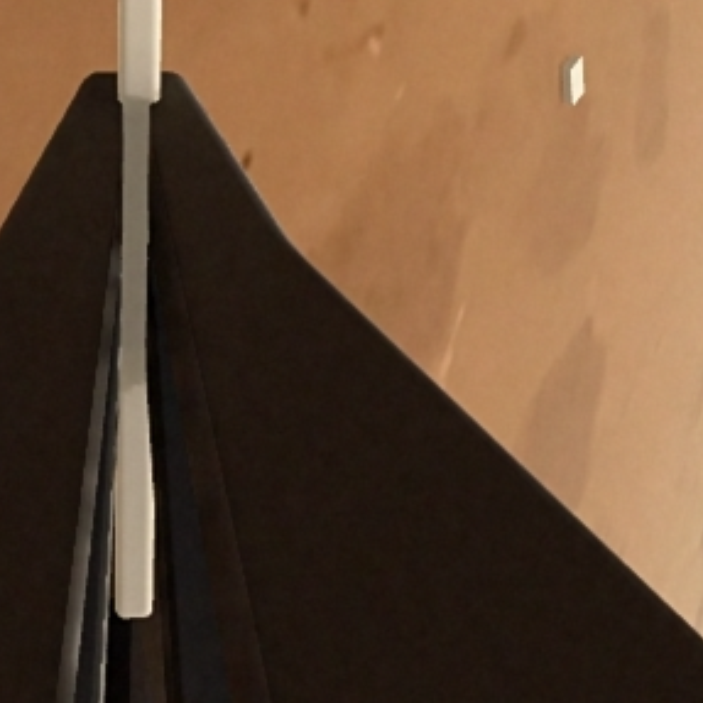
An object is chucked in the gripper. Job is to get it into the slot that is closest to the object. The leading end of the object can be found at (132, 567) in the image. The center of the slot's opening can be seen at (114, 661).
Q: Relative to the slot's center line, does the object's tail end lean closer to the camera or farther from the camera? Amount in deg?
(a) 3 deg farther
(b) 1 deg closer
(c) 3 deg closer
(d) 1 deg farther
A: c
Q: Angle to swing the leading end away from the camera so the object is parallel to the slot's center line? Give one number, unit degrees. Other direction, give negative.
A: -3
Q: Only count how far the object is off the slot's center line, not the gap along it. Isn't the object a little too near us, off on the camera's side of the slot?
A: No
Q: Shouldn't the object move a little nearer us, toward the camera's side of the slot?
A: Yes
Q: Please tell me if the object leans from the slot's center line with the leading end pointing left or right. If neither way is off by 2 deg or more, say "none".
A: none
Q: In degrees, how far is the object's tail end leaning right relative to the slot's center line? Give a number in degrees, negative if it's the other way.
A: 0
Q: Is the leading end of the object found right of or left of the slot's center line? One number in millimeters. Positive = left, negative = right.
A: -1.5
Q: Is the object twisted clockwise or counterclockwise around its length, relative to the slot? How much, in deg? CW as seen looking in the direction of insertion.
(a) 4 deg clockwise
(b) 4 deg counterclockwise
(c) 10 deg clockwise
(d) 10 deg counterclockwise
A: c
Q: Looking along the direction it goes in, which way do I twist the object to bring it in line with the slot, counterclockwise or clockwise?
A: Twist it 10° counterclockwise.
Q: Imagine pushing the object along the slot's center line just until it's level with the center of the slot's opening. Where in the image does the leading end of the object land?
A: (131, 635)
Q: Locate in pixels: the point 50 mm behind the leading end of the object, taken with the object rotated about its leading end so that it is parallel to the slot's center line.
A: (143, 79)
